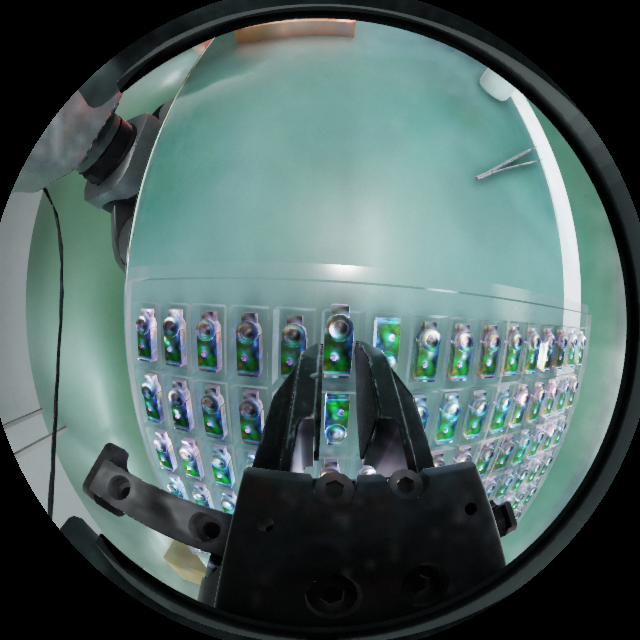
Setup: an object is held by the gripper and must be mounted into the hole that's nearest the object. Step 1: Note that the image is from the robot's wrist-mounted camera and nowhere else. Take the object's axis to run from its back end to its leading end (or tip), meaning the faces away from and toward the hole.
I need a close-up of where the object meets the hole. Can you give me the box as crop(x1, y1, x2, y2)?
crop(260, 220, 440, 400)
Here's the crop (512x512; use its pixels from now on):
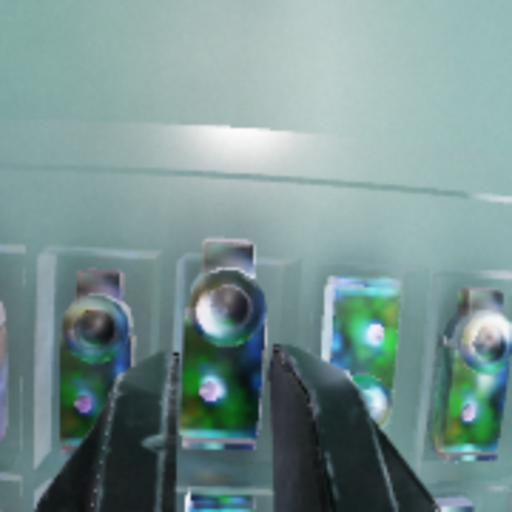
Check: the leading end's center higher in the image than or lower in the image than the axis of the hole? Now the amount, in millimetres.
Higher, 6.7 mm
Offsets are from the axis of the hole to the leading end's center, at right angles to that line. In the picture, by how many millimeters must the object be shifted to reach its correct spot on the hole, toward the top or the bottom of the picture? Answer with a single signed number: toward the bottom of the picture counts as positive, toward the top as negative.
+6.7 mm
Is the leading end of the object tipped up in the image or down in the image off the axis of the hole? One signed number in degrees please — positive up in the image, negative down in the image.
+5
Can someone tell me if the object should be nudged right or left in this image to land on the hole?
It should be nudged right.
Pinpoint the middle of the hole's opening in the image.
[233, 372]
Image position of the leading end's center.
[222, 338]
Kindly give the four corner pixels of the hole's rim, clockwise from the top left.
[177, 251], [302, 258], [283, 483], [165, 480]
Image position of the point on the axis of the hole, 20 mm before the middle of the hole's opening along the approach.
[246, 400]
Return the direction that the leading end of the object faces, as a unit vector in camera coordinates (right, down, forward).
[0.02, -0.15, 0.99]
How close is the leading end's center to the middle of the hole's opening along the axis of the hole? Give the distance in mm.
Can't tell exactly when looking along the axis: about 1 to 13 mm. A look from the side would help.
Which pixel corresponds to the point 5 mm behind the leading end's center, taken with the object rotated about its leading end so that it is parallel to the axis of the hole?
[224, 342]
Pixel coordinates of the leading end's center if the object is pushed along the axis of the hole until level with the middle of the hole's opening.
[220, 334]
